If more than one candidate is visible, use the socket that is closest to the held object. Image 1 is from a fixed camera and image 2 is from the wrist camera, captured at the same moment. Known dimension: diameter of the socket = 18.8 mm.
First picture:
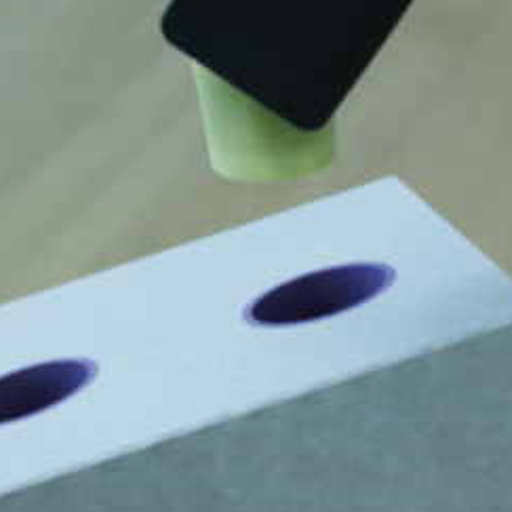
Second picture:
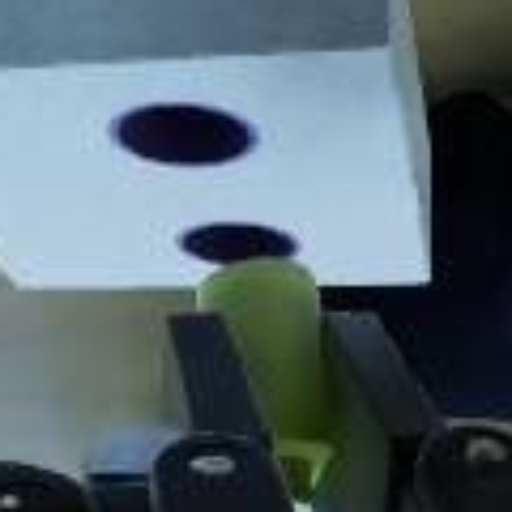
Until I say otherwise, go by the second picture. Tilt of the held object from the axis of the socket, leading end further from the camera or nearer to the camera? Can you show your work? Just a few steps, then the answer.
Leading end at [257, 287]
10 mm back along its center line: [263, 354]
If it were straight, that would be at [252, 359]
The difference has a component of 3.9 px nearer to the camera
At about 2.22 px/mm, that's 3.9 / 2.22 = 1.8 mm
Its rear end leans asin(1.8 / 10) = 10° that way, so its leading end points further from the camera
=> further

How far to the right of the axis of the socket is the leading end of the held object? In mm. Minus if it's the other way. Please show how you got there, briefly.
Leading end at [257, 287], socket at [183, 136]
Gap along the axis ≈ 22.1 mm
Pushed straight in, it lands at [265, 137]
Its miss has a component of 81.4 px to the right
Scale that way ≈ 7.12 px/mm
Offset = 81.4 / 7.12 = 11.4 mm
=> 11.4

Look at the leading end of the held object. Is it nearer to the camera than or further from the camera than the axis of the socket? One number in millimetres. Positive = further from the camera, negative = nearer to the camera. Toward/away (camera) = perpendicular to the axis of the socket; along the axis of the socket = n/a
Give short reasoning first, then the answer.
The second picture: leading end at [257, 287], socket at [183, 136]
The first picture: leading end at [276, 156], socket at [318, 293]
Let g be the gap along the axis, d the offset away from the second picture's camera, and s the offset to the right in the second picture
s ≈ 11.4 mm
In the second picture it looks 19.3 mm out along the axis: 0.9 g + 0.43 d - 0.01 s = 19.3
In the first picture it looks -0.2 mm across the axis (right is positive): -0.99 d - 0.13 s = -0.2
Solving: g = 22.2 mm, d = -1.3 mm
=> -1.3

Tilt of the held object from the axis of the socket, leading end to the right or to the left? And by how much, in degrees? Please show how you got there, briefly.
Leading end at [257, 287]
10 mm back along its center line: [263, 354]
If it were straight, that would be at [252, 359]
The difference has a component of 9.9 px to the right
At about 7.67 px/mm, that's 9.9 / 7.67 = 1.3 mm
Its rear end leans asin(1.3 / 10) = 7° that way, so its leading end points to the left
=> left, 7 deg

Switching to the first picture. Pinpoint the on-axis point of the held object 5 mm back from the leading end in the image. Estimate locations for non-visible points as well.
[271, 118]

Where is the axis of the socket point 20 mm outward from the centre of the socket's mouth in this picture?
[276, 152]

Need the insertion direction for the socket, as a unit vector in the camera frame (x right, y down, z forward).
[0.28, 0.89, 0.36]

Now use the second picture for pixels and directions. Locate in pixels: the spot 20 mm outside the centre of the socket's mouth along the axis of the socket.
[173, 270]

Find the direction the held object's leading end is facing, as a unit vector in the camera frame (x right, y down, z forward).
[0.03, -0.80, 0.60]

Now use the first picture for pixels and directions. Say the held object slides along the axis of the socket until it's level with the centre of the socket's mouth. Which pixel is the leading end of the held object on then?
[325, 321]

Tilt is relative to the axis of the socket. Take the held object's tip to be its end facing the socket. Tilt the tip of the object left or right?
Right

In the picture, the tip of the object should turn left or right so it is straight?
right
